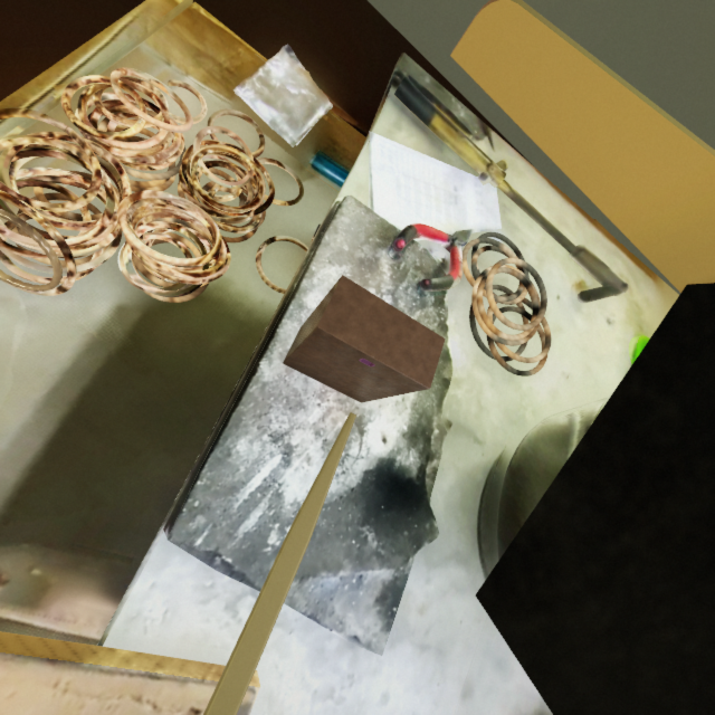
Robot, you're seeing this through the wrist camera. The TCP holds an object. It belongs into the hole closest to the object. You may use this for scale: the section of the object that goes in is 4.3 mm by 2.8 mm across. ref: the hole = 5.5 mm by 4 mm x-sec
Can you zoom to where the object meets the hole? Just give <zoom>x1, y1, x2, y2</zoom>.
<zoom>240, 290, 410, 460</zoom>
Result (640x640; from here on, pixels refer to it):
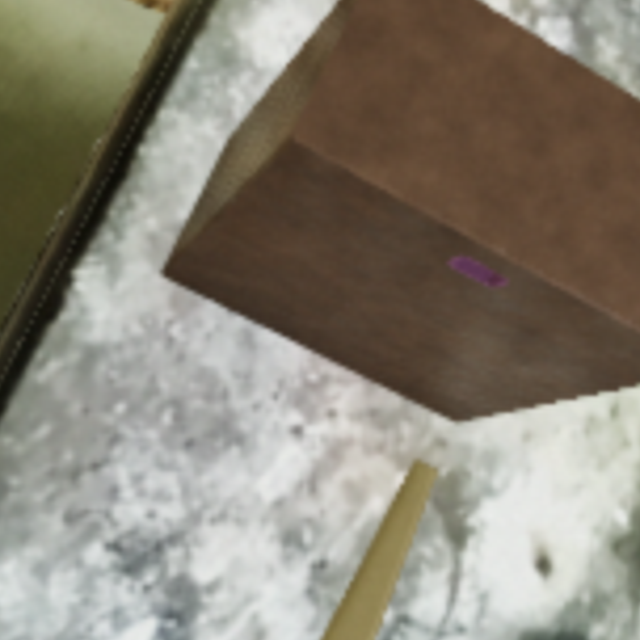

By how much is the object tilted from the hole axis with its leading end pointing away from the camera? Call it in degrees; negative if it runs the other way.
3.9

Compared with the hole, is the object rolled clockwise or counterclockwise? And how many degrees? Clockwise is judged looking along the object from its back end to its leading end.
Can't tell exactly from this view: probably between 34.0° clockwise and 10.0° counterclockwise. I'd look again from closer, or from another side.

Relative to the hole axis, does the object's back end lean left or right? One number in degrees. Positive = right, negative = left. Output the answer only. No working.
-2.5

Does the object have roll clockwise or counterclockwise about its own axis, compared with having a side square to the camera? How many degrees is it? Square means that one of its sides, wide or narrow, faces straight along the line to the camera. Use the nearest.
Can't tell exactly from this view: probably between 30.0° clockwise and 14.0° counterclockwise. I'd look again from closer, or from another side.

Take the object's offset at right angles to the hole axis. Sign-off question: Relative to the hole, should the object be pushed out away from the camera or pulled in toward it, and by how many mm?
Out away from the camera, 7 mm

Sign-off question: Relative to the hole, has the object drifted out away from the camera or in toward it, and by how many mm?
In toward the camera, 7 mm
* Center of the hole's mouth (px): (477, 272)
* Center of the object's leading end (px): (425, 465)
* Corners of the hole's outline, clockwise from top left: (449, 264), (464, 256), (507, 280), (491, 287)
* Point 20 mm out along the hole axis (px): (410, 440)
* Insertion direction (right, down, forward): [0.36, -0.86, 0.36]
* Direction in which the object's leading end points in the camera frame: [0.39, -0.82, 0.42]
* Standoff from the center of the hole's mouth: 23 mm
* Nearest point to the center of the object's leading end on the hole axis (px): (399, 469)
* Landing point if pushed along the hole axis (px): (507, 257)
